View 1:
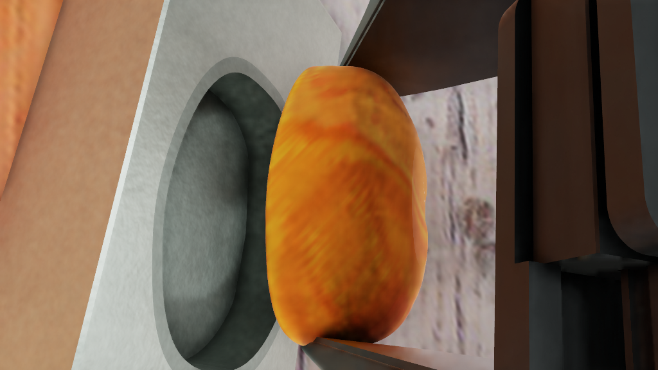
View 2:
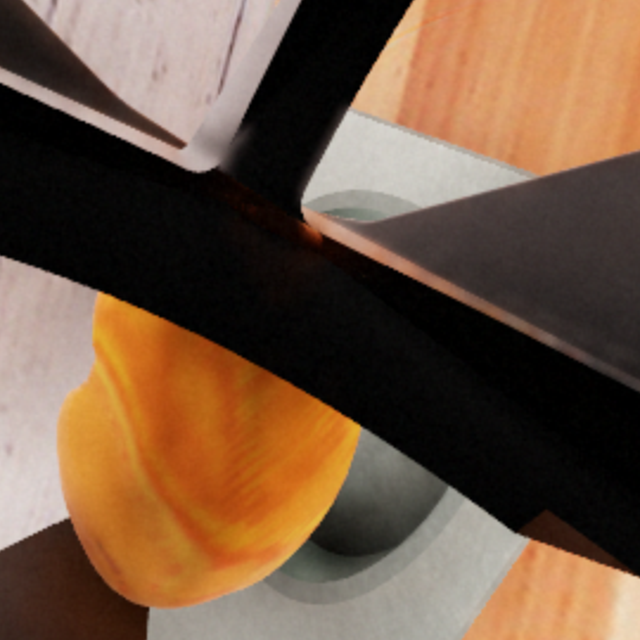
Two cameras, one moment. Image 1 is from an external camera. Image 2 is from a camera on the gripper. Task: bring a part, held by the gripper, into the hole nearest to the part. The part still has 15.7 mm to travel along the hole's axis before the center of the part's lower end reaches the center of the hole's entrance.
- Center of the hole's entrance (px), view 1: x=240, y=220
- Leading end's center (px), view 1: x=317, y=204
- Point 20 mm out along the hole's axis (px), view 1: x=318, y=222
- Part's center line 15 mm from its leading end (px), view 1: x=377, y=203
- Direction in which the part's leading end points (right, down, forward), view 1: [-0.91, 0.03, 0.42]
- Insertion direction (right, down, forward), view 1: [-0.91, 0.00, 0.42]
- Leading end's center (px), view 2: x=229, y=393
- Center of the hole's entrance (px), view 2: x=321, y=386
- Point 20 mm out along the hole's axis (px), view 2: x=259, y=391
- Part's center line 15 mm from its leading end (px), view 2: x=167, y=401
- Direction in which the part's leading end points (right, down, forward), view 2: [0.61, 0.16, 0.77]
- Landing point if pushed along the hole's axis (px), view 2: x=279, y=389
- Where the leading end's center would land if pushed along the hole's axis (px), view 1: x=260, y=203
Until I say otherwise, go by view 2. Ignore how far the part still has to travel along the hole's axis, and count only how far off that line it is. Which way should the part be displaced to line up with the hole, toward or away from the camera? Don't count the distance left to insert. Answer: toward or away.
toward
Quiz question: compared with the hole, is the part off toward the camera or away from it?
Away from it
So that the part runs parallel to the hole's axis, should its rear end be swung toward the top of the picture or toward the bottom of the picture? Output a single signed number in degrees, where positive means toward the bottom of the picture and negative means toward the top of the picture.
-1.6
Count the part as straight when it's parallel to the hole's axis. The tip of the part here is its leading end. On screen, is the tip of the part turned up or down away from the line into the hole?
up
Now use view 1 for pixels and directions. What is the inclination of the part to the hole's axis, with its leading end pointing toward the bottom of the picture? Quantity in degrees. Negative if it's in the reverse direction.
+1.5
